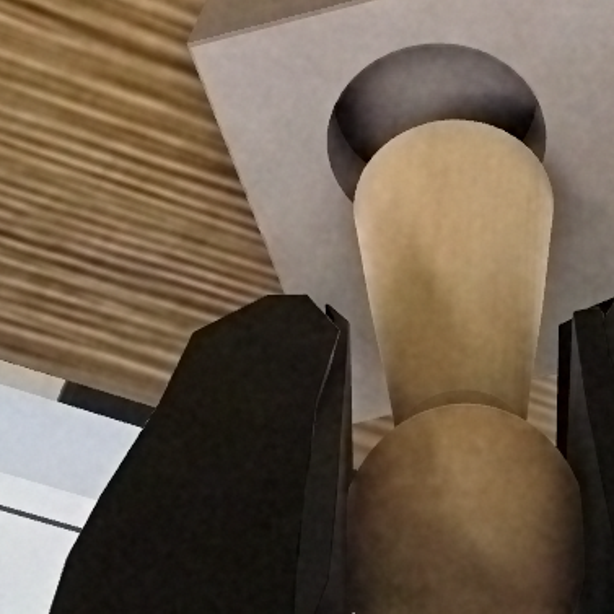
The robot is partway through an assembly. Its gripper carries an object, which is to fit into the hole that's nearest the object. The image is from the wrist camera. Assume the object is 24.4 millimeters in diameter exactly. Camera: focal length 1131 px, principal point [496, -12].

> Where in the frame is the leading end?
[453, 207]

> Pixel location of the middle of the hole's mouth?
[437, 142]

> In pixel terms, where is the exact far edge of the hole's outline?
[441, 235]

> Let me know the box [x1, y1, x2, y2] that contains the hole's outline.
[326, 43, 545, 235]

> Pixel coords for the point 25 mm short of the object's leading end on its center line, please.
[458, 338]

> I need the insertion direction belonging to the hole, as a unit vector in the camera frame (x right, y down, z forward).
[-0.07, -0.37, 0.93]

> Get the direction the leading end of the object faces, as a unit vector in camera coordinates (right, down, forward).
[-0.05, -0.36, 0.93]

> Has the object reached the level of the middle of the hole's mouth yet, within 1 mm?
yes

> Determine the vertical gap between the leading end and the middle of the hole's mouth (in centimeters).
0.08

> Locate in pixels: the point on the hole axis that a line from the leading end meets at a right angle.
[437, 146]

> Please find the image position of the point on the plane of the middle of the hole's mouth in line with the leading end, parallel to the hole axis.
[453, 203]

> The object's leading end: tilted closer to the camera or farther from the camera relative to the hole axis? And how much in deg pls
0.9 deg farther

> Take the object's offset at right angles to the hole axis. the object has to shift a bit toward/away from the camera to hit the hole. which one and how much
toward, 8.6 mm

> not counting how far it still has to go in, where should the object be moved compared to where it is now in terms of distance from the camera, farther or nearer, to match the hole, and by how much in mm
nearer, 8.6 mm

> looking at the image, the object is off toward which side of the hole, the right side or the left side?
the right side
